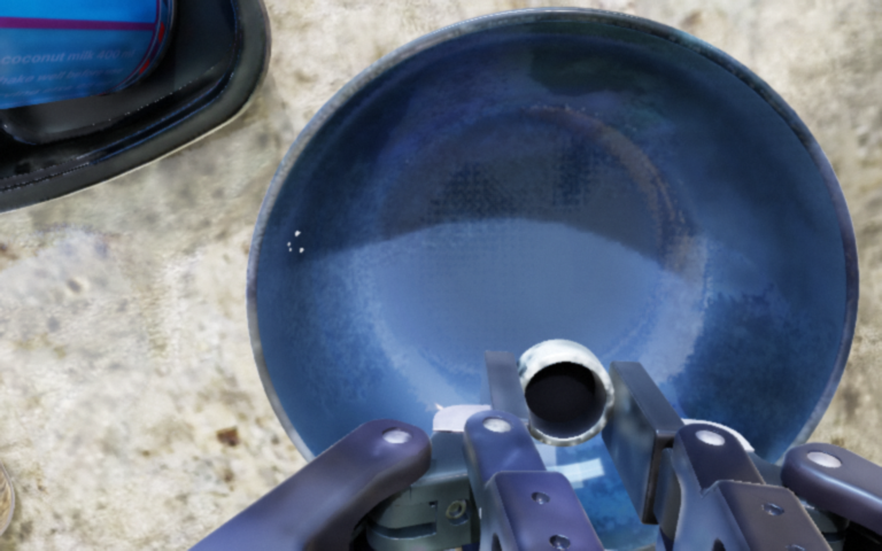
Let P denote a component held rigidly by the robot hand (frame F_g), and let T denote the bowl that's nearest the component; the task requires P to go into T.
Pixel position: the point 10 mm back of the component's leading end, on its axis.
(564, 399)
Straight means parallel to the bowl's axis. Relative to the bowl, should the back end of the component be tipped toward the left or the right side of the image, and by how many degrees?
Toward the left side, 5 degrees
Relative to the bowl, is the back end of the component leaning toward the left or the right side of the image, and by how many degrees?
Toward the right side, 5 degrees
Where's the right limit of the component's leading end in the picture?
(604, 376)
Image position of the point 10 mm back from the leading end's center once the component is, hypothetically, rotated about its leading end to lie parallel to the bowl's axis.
(560, 404)
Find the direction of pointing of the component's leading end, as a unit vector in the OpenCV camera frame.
[0.01, -0.20, 0.98]
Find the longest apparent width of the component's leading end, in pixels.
95 px
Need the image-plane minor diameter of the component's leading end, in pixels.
89 px
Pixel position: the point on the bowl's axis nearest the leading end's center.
(548, 381)
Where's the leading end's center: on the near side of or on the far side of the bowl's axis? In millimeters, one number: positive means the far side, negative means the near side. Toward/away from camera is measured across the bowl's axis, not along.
1.3
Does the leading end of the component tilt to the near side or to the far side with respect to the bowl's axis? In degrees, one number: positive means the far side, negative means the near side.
7
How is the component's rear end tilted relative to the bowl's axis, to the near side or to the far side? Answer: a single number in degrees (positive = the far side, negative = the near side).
-7
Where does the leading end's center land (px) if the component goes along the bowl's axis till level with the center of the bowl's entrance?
(548, 334)
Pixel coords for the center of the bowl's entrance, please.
(540, 331)
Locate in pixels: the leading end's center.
(557, 384)
